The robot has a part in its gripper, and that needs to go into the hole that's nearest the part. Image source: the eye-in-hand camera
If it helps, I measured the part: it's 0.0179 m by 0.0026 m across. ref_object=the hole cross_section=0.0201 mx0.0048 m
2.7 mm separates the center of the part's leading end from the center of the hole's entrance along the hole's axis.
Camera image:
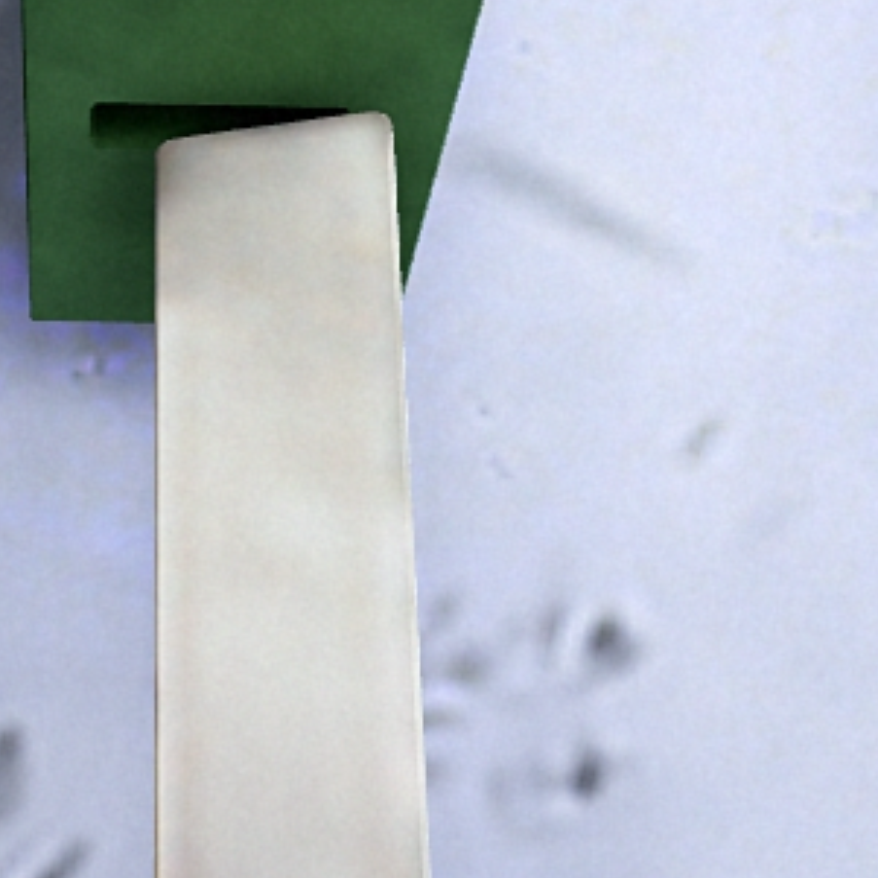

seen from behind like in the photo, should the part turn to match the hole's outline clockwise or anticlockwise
clockwise
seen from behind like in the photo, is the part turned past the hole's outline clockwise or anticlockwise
anticlockwise
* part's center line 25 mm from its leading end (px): [280, 425]
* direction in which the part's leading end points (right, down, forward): [0.01, -0.95, 0.32]
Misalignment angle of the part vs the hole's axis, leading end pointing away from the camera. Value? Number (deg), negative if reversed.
-5.5
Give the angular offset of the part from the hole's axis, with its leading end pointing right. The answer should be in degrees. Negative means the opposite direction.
+0.5
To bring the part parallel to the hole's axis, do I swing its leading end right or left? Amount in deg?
0.5 deg left
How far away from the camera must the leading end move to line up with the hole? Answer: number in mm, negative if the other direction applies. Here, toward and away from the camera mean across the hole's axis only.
+2.0
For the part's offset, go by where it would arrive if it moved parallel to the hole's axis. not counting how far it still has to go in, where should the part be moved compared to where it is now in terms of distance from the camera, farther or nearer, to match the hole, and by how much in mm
farther, 2.0 mm
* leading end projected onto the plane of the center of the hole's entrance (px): [271, 105]
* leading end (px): [272, 132]
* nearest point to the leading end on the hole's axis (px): [219, 155]
